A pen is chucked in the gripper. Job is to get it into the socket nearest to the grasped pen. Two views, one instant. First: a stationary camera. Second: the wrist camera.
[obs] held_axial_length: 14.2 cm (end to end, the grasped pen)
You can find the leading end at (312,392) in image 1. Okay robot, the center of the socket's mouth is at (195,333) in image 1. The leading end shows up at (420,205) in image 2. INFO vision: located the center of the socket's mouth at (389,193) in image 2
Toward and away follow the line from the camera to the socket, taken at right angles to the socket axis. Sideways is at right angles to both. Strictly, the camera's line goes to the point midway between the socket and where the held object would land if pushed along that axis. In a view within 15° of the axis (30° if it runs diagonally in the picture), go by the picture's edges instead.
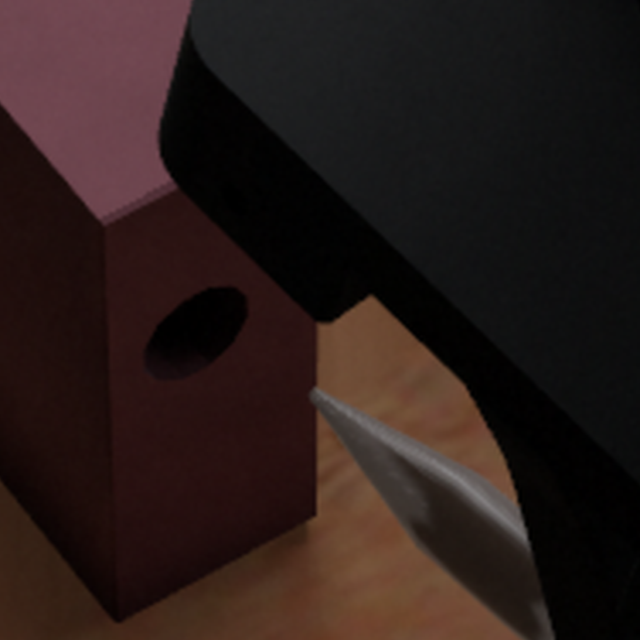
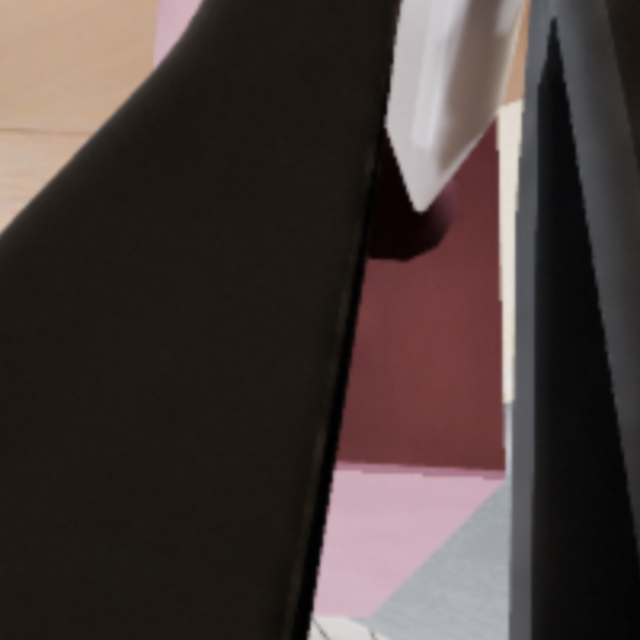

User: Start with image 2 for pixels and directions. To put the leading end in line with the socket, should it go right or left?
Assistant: right
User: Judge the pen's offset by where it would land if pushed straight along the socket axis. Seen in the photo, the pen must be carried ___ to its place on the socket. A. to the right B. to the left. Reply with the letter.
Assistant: A
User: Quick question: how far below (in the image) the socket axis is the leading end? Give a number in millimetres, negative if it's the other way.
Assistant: 7.2
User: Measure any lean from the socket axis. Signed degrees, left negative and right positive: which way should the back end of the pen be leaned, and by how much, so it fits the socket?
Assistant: +10°
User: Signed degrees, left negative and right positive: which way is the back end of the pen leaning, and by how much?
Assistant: -10°
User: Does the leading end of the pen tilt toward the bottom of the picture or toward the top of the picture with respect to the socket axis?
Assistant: down
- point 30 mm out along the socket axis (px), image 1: (398,575)
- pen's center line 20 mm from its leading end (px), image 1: (486,543)
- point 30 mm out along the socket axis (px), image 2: (503,15)
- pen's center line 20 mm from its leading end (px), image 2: (445,56)
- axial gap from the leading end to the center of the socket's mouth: 15.1 mm
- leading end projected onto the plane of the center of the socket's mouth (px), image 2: (367,284)
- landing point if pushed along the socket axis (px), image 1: (210,272)
